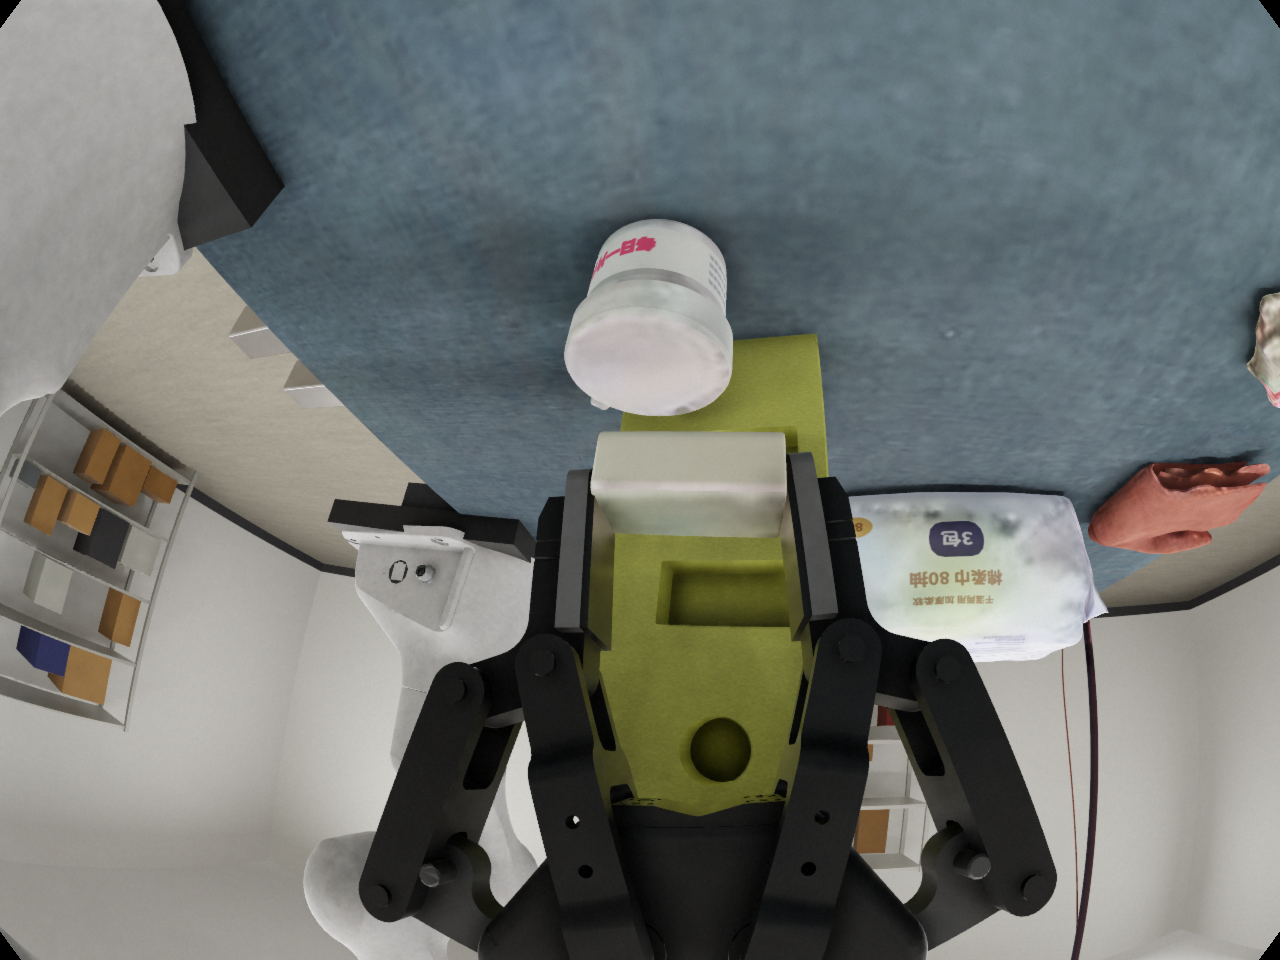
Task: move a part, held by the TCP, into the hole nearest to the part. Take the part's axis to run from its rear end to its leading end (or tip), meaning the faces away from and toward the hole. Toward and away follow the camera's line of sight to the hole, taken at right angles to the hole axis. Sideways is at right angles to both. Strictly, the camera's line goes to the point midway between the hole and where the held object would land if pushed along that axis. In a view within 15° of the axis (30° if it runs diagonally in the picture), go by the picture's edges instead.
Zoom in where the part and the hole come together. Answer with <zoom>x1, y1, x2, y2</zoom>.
<zoom>580, 420, 850, 690</zoom>
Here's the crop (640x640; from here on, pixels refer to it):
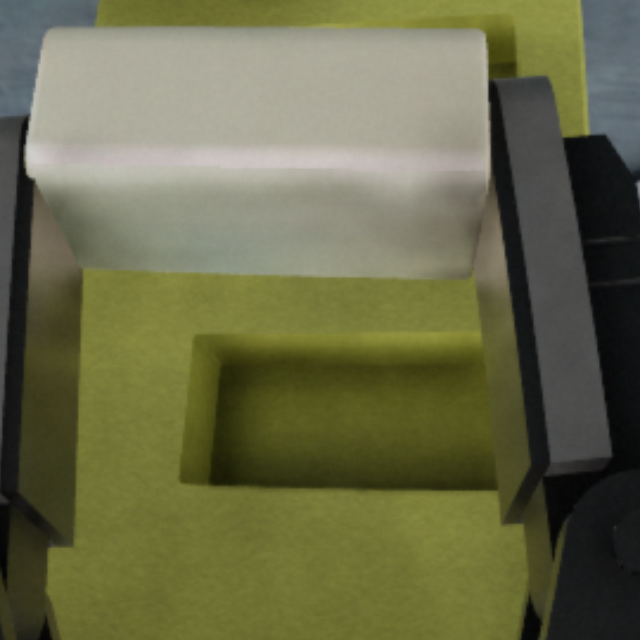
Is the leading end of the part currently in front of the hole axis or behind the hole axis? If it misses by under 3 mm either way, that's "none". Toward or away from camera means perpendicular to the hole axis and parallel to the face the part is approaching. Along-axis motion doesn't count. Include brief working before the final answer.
Leading end at (276, 211), hole at (349, 409)
Gap along the axis ≈ 48.4 mm
Pushed straight in, it lands at (352, 350)
Its miss has a component of 49.6 px away from the viewer
Scale that way ≈ 6.8 px/mm
Offset = 49.6 / 6.8 = 7.3 mm
So: behind
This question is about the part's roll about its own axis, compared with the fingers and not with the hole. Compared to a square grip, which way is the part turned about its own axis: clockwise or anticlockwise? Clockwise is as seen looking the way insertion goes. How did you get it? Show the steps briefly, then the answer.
Across its leading end, its midline runs from (87, 206) to (470, 215)
Square in the fingers, that would run from (86, 224) to (469, 197)
So it's rolled about 6° clockwise
So: clockwise
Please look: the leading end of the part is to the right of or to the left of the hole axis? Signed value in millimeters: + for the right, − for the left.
4.5
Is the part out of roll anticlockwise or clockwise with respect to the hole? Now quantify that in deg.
anticlockwise, 1 degree
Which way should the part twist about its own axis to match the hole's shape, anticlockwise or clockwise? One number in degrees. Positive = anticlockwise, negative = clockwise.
-1
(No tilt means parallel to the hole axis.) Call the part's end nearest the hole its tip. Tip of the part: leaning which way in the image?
Left
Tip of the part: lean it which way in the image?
Right
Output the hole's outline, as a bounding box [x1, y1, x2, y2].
[178, 330, 520, 490]
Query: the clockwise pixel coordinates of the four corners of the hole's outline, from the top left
(193, 333), (520, 330), (517, 490), (178, 484)
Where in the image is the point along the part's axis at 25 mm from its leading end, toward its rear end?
(256, 92)
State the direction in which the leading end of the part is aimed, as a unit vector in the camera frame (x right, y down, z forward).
[0.16, 0.47, 0.87]
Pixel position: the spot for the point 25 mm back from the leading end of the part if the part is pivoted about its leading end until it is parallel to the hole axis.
(214, 98)
